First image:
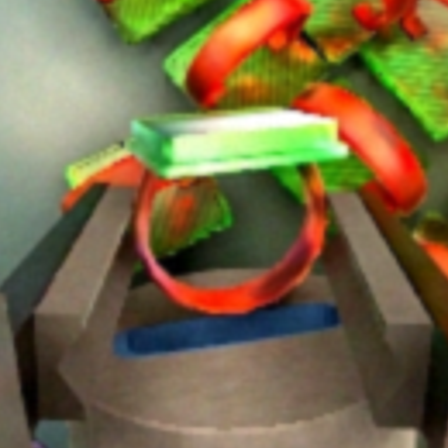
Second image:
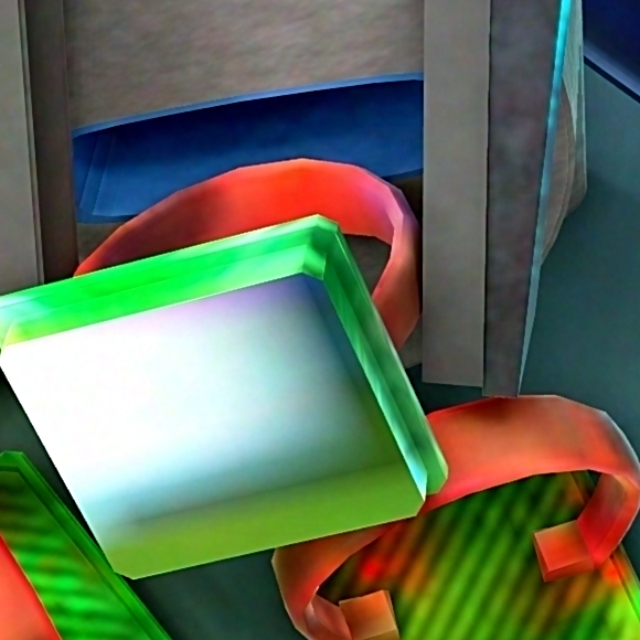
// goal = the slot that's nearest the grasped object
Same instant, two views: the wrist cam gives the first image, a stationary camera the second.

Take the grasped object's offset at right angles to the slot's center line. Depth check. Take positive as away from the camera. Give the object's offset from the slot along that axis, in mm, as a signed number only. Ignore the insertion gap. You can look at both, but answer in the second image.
+6

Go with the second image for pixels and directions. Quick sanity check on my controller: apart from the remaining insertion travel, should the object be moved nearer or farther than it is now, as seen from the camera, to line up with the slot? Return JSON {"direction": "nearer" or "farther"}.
{"direction": "nearer"}

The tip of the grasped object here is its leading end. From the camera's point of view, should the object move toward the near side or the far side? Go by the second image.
Toward the near side.

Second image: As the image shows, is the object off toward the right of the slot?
Yes

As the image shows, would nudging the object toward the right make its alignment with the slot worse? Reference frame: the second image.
Yes
